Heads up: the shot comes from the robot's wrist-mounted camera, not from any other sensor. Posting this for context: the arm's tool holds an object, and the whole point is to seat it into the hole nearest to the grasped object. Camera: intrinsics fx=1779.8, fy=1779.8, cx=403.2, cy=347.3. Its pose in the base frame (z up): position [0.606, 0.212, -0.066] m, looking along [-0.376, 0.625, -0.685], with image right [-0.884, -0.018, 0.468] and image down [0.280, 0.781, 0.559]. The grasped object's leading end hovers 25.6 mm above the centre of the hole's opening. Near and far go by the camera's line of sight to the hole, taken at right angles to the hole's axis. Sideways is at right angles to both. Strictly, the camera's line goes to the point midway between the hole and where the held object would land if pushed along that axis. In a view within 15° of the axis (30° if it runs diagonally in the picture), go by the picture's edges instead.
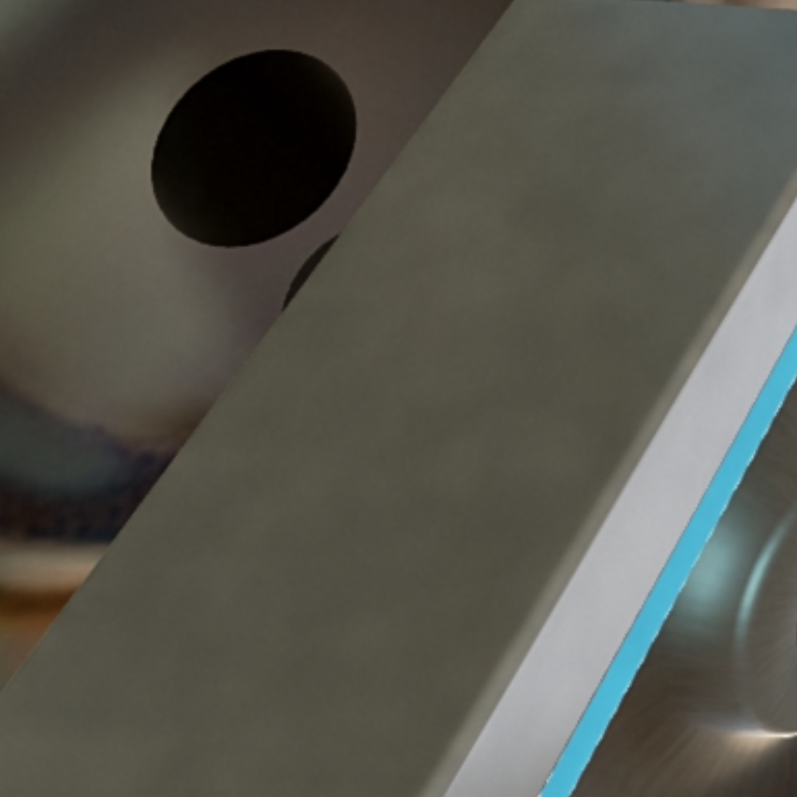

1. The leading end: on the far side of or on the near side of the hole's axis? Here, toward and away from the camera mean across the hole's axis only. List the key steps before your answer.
Leading end at [345, 306], hole at [256, 151]
Gap along the axis ≈ 25.6 mm
Pushed straight in, it lands at [223, 158]
Its miss has a component of 15.4 px to the near side
Scale that way ≈ 8.35 px/mm
Offset = 15.4 / 8.35 = 1.8 mm
So: near side
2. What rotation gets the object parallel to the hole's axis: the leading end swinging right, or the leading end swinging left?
right
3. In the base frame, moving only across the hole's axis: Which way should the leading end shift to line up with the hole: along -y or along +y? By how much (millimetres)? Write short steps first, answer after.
Move right ≈ 2.8 mm, along [-0.86, -0.51, 0.00]
Move to the far side ≈ 1.8 mm, along [-0.51, 0.86, 0.00]
y: 2.8 × -0.51 + 1.8 × 0.86 = 0.1 mm
So: +y, 0.1 mm
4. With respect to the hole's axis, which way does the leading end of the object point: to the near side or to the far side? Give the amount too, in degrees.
far side, 3°
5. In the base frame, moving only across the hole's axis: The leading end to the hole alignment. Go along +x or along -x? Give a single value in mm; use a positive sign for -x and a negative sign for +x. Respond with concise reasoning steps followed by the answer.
Move right ≈ 2.8 mm, along [-0.86, -0.51, 0.00]
Move to the far side ≈ 1.8 mm, along [-0.51, 0.86, 0.00]
x: 2.8 × -0.86 + 1.8 × -0.51 = -3.3 mm
So: 3.3
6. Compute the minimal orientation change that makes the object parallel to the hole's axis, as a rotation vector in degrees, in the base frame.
[-10, 11, 0]
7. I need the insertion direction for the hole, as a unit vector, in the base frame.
[0.00, 0.00, -1.00]
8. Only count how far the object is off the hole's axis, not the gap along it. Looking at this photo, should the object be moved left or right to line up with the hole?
It should be moved right.
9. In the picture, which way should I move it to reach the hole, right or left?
right
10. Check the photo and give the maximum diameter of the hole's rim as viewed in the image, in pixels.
224 px
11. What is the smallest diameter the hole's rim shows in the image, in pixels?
175 px
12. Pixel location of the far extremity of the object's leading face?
[387, 354]
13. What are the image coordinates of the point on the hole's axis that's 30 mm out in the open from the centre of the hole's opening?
[404, 325]
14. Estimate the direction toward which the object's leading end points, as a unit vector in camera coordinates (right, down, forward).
[-0.63, -0.35, 0.70]
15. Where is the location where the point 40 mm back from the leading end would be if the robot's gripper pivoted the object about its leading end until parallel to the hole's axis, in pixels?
[604, 622]
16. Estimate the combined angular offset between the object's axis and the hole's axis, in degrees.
15°
